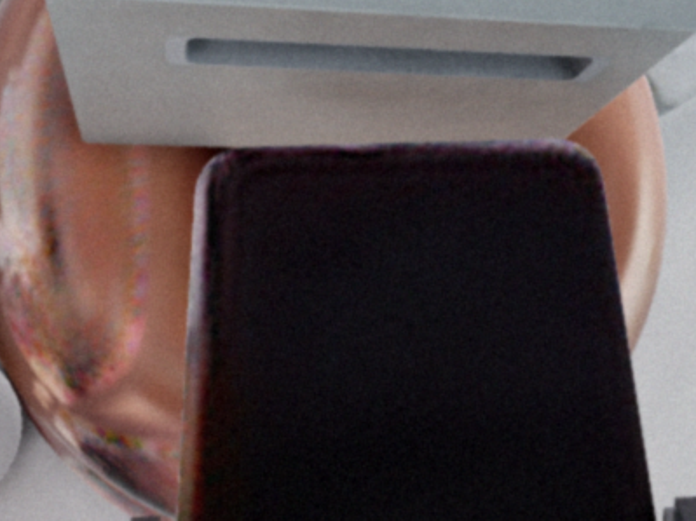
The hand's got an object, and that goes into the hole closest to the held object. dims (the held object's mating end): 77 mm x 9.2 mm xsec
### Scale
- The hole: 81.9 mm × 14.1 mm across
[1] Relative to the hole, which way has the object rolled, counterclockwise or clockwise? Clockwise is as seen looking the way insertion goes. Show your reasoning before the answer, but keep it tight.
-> Across its leading end, its midline runs from (220, 156) to (571, 144)
Matched to the hole, that would run from (219, 138) to (563, 161)
So it's rolled about 11° counterclockwise
Final answer: counterclockwise
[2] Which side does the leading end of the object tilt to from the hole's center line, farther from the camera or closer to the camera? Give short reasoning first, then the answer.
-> If it were straight, the object would be seen about 74° from end-on
It's seen about 59° from end-on
Its rear end leans 74 - 59 = 15° closer to the camera, so its leading end points farther from the camera
Final answer: farther
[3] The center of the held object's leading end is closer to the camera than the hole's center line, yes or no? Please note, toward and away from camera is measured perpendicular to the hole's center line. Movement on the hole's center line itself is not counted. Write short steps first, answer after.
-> Leading end at (397, 150), hole at (393, 60)
Gap along the axis ≈ 19.6 mm
Pushed straight in, it lands at (394, 55)
Its miss has a component of 4.6 px closer to the camera
Scale that way ≈ 1.78 px/mm
Offset = 4.6 / 1.78 = 2.6 mm
Final answer: yes
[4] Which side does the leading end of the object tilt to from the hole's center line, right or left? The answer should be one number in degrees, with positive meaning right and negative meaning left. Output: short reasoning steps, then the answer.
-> Leading end at (397, 150)
50 mm back along its center line: (409, 399)
If it were straight, that would be at (405, 412)
The difference has a component of 4.5 px right
At about 5.63 px/mm, that's 4.5 / 5.63 = 0.8 mm
Its rear end leans asin(0.8 / 50) = 1° that way, so its leading end points left
Final answer: -1
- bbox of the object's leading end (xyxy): [218, 133, 574, 167]
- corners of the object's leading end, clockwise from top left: (218, 144), (574, 133), (568, 155), (224, 167)
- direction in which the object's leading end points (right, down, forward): [-0.05, -0.87, 0.48]
